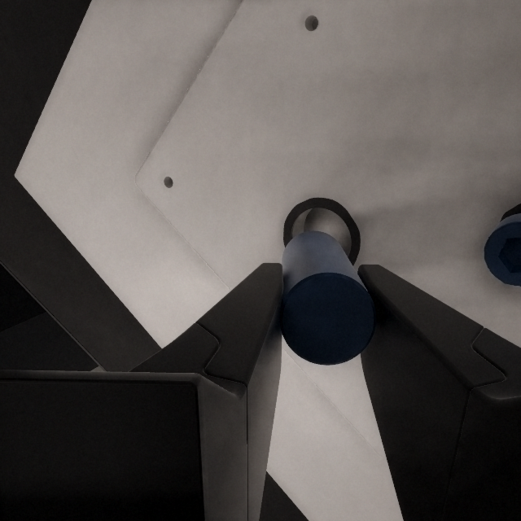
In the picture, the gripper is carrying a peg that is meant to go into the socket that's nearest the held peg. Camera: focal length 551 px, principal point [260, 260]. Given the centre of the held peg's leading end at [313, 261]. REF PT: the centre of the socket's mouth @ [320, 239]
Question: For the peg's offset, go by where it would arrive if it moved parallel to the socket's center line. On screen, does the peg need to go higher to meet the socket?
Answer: Yes
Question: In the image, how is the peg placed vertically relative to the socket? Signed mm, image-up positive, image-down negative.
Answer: -4.0 mm
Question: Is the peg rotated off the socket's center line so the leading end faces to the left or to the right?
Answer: left
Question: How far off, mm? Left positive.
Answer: -1.0 mm
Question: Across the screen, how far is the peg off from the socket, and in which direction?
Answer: 1.0 mm to the right
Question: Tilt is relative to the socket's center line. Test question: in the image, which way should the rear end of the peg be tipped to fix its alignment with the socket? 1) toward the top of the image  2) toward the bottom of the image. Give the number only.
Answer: 2
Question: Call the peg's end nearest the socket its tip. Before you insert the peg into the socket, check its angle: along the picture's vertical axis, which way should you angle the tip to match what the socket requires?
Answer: Up
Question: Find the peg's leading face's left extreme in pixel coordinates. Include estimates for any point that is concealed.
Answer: [281, 259]
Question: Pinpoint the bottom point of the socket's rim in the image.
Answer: [319, 270]
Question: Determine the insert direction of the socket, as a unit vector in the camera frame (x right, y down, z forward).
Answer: [0.49, -0.28, 0.83]
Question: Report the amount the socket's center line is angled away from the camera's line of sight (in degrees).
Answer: 27.9°
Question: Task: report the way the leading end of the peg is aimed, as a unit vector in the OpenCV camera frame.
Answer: [0.05, -0.19, 0.98]
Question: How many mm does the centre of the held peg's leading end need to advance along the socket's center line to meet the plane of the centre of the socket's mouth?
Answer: 6.4 mm
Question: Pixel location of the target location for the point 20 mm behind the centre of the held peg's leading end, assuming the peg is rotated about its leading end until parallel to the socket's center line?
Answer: [276, 287]
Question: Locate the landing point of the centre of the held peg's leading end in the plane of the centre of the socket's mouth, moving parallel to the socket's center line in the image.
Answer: [323, 254]
